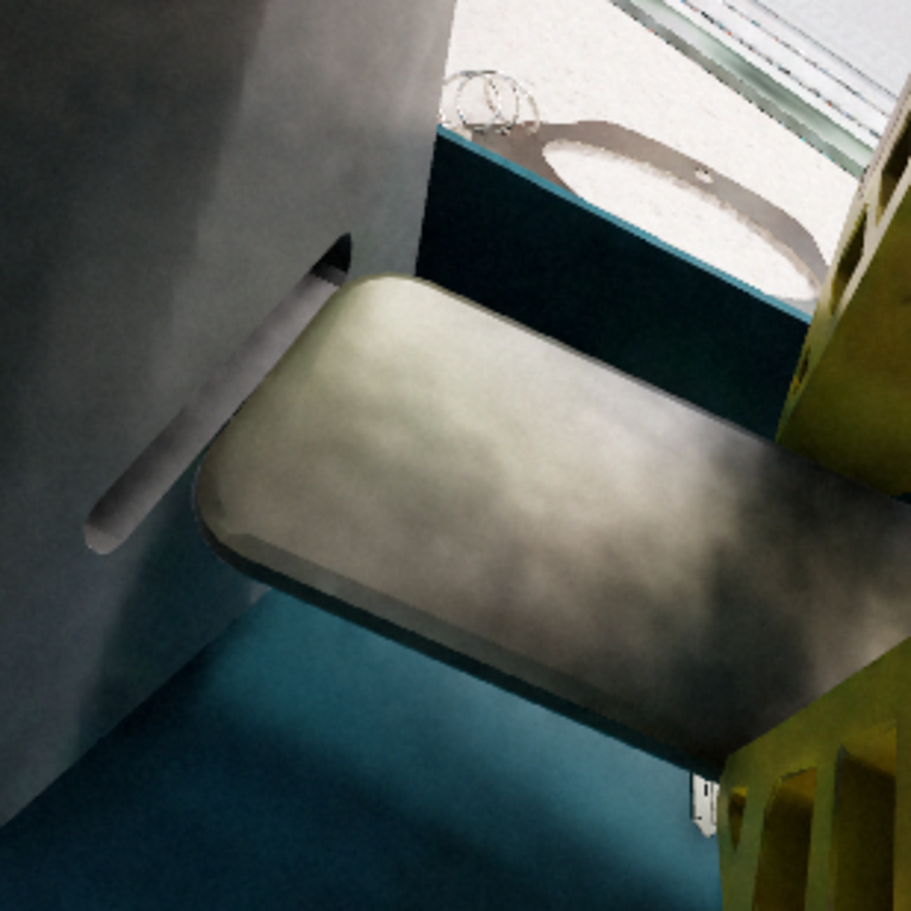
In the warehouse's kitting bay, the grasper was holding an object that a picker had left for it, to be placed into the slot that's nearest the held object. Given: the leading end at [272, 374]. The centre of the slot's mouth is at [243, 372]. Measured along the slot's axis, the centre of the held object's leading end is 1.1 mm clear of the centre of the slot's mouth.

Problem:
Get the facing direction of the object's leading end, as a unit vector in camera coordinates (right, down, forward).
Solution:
[-0.91, -0.42, -0.04]
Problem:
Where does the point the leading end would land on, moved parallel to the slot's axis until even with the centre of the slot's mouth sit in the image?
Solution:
[263, 370]
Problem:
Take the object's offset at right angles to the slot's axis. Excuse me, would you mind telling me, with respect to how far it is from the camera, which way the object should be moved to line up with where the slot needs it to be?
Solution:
Nearer the camera
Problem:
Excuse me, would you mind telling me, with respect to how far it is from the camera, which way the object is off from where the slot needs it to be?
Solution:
Too far from the camera
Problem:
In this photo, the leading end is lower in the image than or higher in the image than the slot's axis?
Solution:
Higher
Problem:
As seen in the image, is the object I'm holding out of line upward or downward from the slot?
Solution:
upward
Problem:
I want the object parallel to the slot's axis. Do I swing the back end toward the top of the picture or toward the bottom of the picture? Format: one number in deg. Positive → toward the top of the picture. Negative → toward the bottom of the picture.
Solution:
-2
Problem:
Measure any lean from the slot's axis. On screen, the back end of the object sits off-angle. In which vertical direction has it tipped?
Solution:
Up
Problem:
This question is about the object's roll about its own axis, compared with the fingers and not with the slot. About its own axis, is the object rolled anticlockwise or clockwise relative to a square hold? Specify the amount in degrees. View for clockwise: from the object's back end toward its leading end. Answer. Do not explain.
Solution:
0°
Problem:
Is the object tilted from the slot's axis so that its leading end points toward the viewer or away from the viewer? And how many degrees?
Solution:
0°
